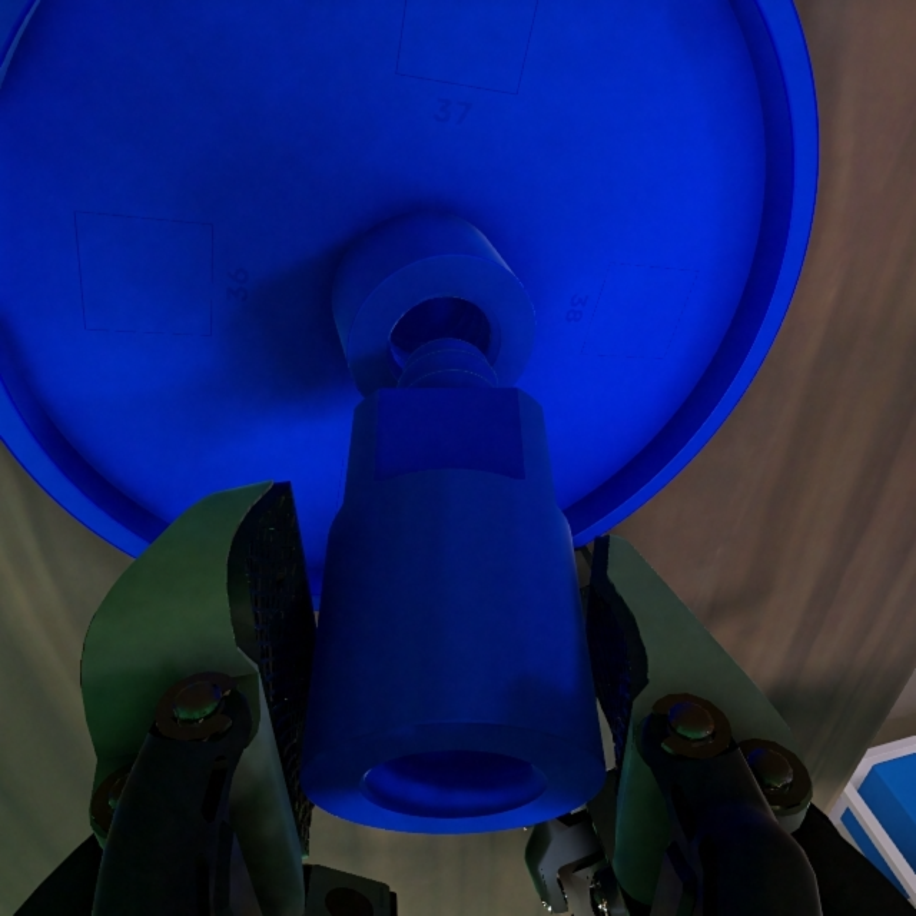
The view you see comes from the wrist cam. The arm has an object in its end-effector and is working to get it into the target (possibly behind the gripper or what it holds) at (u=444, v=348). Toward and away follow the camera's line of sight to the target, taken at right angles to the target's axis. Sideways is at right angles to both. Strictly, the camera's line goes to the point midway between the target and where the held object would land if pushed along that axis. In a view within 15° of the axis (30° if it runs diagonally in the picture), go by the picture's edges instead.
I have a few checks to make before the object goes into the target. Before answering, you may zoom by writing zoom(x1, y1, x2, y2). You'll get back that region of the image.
zoom(250, 160, 760, 670)
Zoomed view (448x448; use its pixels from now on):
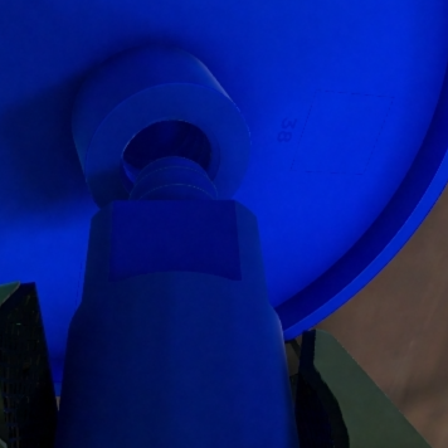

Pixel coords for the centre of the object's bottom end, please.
x=173, y=180

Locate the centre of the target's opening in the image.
x=170, y=165

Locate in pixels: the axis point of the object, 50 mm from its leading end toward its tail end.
x=175, y=343

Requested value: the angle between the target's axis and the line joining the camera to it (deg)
33°

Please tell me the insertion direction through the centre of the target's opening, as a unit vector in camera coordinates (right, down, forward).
[-0.26, -0.60, 0.76]

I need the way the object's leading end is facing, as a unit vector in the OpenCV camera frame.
[-0.02, -0.74, 0.68]

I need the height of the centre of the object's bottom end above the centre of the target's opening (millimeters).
4.1 mm

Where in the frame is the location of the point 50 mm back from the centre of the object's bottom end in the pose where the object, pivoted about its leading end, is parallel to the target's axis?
x=237, y=310

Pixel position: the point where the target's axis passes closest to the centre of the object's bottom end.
x=174, y=173

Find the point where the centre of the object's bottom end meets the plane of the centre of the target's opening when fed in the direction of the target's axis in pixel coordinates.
x=169, y=172

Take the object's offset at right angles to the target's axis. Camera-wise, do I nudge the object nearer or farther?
nearer

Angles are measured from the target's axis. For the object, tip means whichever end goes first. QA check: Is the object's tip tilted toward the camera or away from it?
The tip is tilted 3° toward the camera.

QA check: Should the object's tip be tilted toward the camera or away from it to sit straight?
The tip should be tilted 3° away from the camera.

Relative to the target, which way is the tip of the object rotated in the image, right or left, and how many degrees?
Right, 16 degrees
